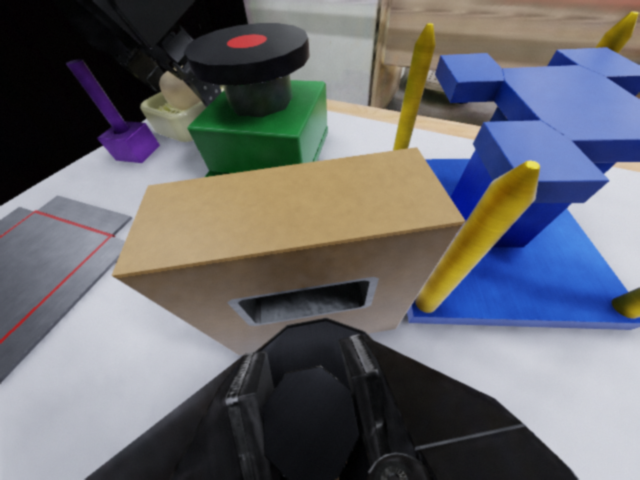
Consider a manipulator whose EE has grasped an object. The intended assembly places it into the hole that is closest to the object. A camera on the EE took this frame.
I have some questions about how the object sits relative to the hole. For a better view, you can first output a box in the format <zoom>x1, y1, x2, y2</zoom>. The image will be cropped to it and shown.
<zoom>130, 140, 470, 480</zoom>
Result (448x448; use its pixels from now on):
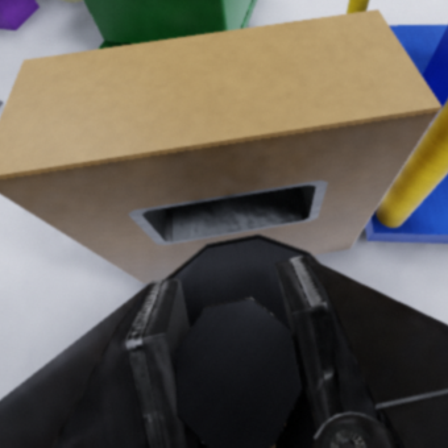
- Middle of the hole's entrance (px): [234, 216]
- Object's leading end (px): [237, 248]
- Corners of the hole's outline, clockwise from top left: [139, 212], [316, 183], [308, 219], [166, 243]
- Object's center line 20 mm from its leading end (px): [247, 317]
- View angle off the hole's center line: 68°
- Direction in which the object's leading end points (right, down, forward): [-0.17, -0.83, 0.53]
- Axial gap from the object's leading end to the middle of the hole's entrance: 0.0110 m
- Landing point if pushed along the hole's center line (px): [233, 216]

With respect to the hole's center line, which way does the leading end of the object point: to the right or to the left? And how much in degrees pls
1° left

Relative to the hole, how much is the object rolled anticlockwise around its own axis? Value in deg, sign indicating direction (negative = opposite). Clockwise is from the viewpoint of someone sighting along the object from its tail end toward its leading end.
1

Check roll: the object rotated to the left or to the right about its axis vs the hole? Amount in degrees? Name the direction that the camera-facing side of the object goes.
1° left

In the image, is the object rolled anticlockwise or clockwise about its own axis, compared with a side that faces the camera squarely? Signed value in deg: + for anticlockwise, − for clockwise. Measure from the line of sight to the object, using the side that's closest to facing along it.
4

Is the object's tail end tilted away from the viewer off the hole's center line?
Yes

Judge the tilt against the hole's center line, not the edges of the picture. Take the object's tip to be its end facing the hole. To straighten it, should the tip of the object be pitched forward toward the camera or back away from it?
The tip should be pitched back away from the camera.
